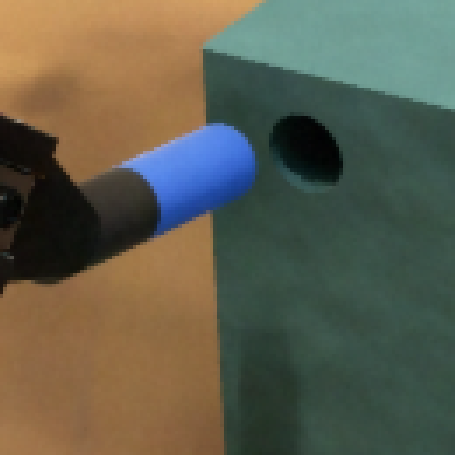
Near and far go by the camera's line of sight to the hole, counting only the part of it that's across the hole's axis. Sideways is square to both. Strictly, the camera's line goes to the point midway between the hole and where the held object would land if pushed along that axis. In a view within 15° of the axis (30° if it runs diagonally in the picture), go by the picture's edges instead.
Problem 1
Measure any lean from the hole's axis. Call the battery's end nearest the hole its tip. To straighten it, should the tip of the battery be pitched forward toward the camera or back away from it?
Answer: The tip should be pitched forward toward the camera.

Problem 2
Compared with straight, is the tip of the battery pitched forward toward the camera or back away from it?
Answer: The tip is pitched back away from the camera.

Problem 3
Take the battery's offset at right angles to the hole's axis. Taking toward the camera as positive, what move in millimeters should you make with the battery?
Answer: 4.3 mm

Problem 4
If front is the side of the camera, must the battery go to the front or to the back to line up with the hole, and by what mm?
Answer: To the front, 4.3 mm.

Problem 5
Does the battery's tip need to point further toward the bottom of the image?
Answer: No

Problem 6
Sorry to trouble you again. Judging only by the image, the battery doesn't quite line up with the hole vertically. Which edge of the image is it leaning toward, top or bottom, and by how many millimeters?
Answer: Top, 5.4 mm

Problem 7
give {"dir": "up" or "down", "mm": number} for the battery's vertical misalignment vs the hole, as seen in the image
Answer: {"dir": "up", "mm": 5.4}

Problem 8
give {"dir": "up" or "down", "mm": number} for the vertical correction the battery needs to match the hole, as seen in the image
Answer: {"dir": "down", "mm": 5.4}
